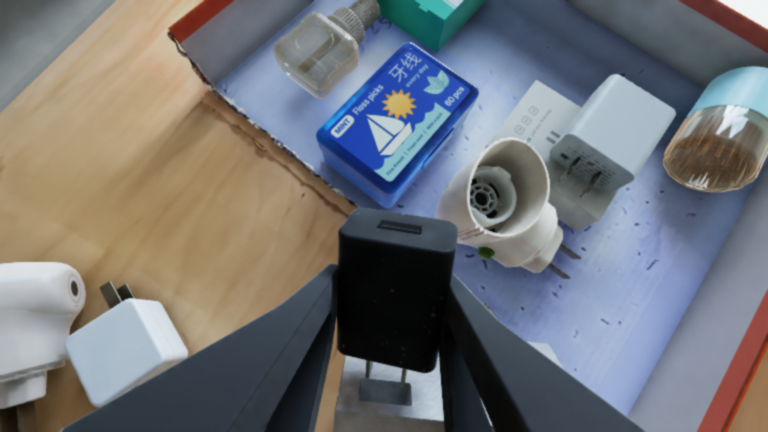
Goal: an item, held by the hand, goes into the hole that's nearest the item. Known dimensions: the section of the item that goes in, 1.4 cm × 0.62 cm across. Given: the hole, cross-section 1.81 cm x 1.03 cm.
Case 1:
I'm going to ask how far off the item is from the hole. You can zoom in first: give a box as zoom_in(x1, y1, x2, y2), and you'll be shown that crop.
zoom_in(290, 232, 490, 432)
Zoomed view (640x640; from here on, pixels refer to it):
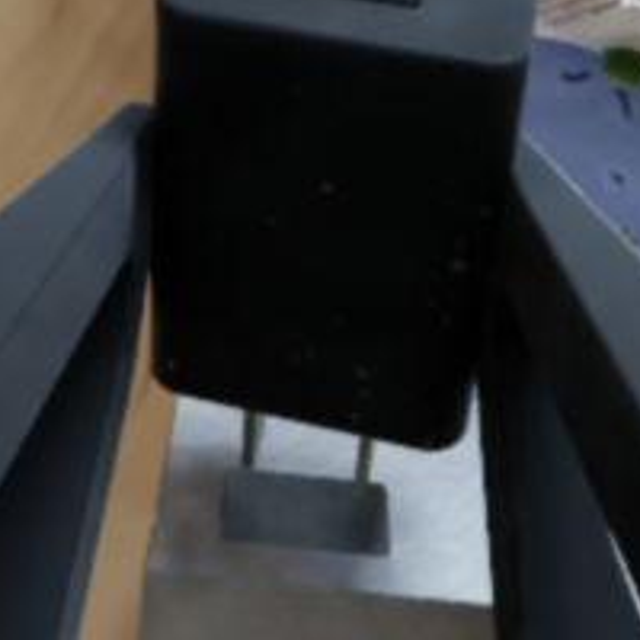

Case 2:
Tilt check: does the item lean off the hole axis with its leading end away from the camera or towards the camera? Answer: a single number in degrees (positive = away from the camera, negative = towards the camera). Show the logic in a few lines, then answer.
If it were straight, the item would be seen about 49° from end-on
It's seen about 41° from end-on
Its rear end leans 49 - 41 = 8° towards the camera, so its leading end points away from the camera
So: 8

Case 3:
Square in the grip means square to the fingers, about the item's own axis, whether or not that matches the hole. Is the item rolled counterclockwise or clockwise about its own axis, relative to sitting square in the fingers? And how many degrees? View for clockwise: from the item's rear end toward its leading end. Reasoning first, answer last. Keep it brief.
Across its leading end, its midline runs from [246, 447] to [369, 476]
Square in the fingers, that would run from [245, 456] to [370, 467]
So it's rolled about 10° clockwise
So: Clockwise, 10°

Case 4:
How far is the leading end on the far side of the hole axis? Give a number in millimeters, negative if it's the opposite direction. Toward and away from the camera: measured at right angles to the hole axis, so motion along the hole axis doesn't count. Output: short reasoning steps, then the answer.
Leading end at [307, 461], hole at [305, 510]
Gap along the axis ≈ 2.2 mm
Pushed straight in, it lands at [305, 477]
Its miss has a component of 32.7 px away from the camera
Scale that way ≈ 6.83 px/mm
Offset = 32.7 / 6.83 = 4.8 mm
So: 4.8

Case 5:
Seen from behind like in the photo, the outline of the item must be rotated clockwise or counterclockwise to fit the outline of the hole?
counterclockwise

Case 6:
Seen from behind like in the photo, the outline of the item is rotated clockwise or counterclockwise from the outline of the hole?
clockwise

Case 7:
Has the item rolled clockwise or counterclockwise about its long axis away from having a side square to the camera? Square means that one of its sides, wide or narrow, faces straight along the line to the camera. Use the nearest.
Clockwise

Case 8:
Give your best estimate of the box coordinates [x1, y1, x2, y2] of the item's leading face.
[239, 426, 374, 499]

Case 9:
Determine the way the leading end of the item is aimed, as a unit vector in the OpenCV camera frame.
[-0.07, 0.90, 0.42]

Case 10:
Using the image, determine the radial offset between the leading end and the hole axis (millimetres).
4.8 mm
